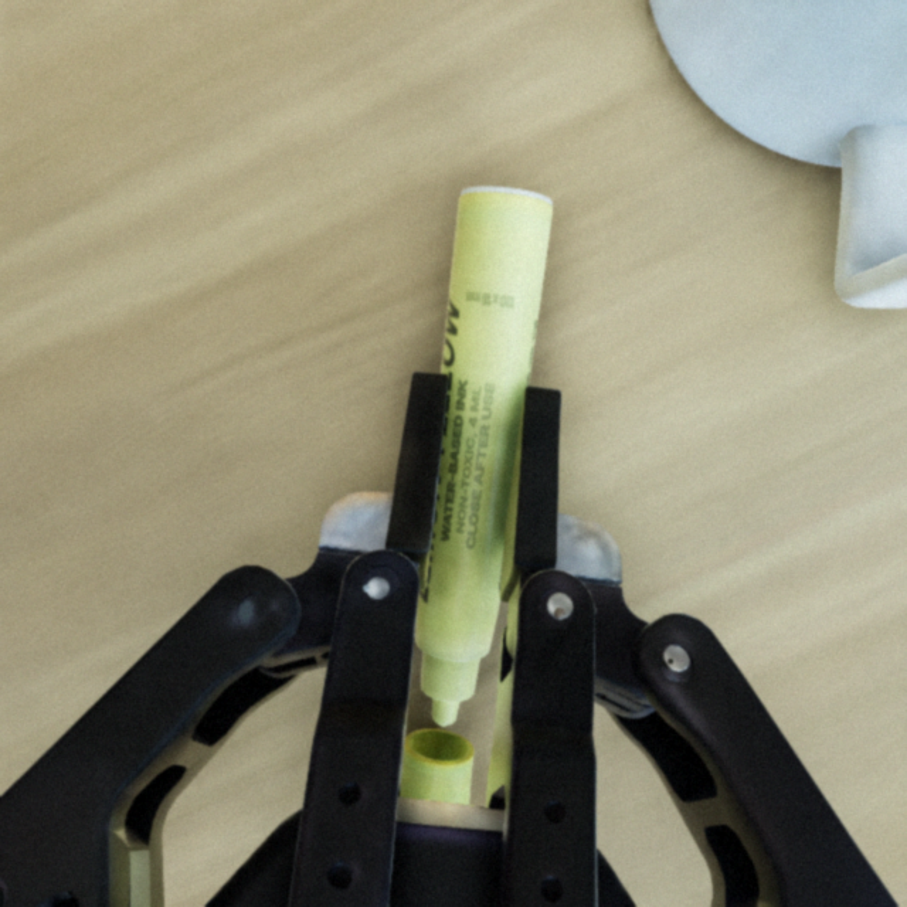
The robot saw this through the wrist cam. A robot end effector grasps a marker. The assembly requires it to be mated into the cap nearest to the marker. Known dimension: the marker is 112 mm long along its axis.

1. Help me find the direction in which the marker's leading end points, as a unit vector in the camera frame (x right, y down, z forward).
[-0.11, 0.98, 0.16]
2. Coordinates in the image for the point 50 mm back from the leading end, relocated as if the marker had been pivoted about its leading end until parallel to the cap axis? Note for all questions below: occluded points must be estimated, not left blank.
(474, 502)
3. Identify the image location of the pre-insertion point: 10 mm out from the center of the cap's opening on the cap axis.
(445, 702)
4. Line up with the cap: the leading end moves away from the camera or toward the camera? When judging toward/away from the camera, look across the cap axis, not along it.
Away
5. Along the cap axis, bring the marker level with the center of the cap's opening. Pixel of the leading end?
(439, 750)
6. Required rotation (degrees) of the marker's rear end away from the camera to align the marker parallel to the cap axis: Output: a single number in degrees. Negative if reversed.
4
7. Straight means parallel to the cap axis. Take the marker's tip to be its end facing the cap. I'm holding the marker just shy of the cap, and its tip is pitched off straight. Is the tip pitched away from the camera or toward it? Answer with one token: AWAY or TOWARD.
AWAY
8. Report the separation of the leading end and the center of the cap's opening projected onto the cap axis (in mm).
5.4 mm
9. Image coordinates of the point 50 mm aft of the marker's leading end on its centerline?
(469, 505)
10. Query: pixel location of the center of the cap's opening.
(439, 745)
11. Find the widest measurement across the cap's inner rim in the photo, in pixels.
58 px
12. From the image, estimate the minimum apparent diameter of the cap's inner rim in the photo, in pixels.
28 px
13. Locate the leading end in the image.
(442, 726)
